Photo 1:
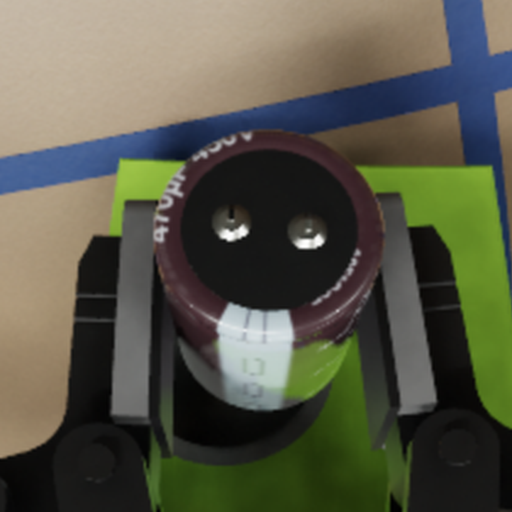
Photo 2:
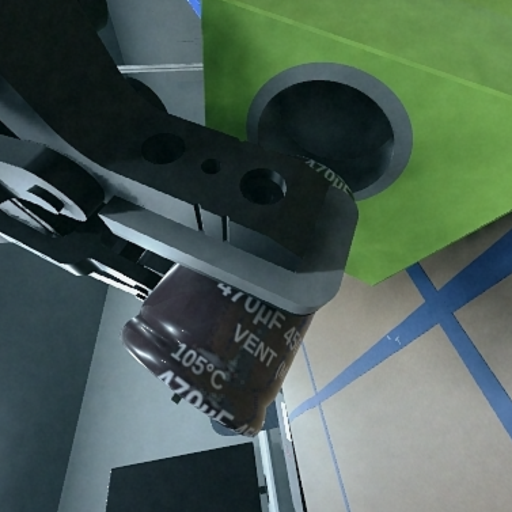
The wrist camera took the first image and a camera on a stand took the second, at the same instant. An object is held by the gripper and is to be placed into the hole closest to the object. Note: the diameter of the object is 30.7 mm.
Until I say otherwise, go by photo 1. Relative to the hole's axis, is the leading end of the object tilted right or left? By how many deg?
0 deg
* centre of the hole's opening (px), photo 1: (222, 360)
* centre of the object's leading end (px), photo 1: (263, 330)
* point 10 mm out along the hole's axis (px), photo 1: (220, 341)
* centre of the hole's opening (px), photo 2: (318, 148)
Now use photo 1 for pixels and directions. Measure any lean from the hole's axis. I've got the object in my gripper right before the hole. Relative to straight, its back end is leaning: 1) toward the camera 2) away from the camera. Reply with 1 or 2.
1
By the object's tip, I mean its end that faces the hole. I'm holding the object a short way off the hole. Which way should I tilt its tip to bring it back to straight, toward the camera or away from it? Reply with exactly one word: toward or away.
toward
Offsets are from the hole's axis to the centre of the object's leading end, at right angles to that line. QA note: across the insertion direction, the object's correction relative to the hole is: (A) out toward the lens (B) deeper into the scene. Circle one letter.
A
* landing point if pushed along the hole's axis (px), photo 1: (263, 353)
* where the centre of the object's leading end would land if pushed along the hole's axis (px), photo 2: (314, 170)
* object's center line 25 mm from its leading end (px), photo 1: (265, 288)
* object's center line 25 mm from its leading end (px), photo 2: (254, 273)
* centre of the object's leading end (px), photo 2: (301, 199)
